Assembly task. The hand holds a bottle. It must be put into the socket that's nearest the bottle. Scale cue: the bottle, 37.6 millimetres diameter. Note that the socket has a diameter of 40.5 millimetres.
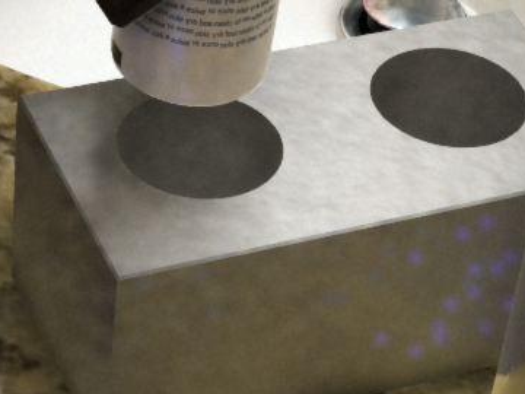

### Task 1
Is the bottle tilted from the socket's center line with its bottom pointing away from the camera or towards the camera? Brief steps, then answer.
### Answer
If it were straight, the bottle would be seen about 53° from end-on
It's seen about 55° from end-on
Its rear end leans 55 - 53 = 2° away from the camera, so its bottom points towards the camera
So: towards
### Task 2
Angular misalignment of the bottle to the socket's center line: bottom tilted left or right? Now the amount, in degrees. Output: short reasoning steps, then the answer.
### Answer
Bottom at x=188, y=65
10 mm back along its center line: x=193, y=30
If it were straight, that would be at x=191, y=31
The difference has a component of 1.8 px right
At about 4.28 px/mm, that's 1.8 / 4.28 = 0.4 mm
Its rear end leans asin(0.4 / 10) = 2° that way, so its bottom points left
So: 2° left
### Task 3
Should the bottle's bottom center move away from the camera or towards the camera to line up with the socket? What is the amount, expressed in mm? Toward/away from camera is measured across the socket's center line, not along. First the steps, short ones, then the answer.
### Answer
Bottom at x=188, y=65, socket at x=200, y=144
Gap along the axis ≈ 20.0 mm
Pushed straight in, it lands at x=181, y=131
Its miss has a component of 11.1 px away from the camera
Scale that way ≈ 2.6 px/mm
Offset = 11.1 / 2.6 = 4.3 mm
So: 4.3 mm towards
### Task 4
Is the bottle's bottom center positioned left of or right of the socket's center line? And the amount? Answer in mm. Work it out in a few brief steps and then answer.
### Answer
Bottom at x=188, y=65, socket at x=200, y=144
Gap along the axis ≈ 20.0 mm
Pushed straight in, it lands at x=181, y=131
Its miss has a component of 19.5 px left
Scale that way ≈ 4.14 px/mm
Offset = 19.5 / 4.14 = 4.7 mm
So: 4.7 mm left
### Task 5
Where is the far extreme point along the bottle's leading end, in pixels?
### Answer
x=192, y=23
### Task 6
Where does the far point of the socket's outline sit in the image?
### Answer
x=204, y=92
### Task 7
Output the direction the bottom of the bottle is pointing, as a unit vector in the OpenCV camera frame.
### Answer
[-0.16, 0.75, 0.64]
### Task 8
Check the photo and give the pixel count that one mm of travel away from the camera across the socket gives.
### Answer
2.6
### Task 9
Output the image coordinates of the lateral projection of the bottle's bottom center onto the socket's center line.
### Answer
x=206, y=78
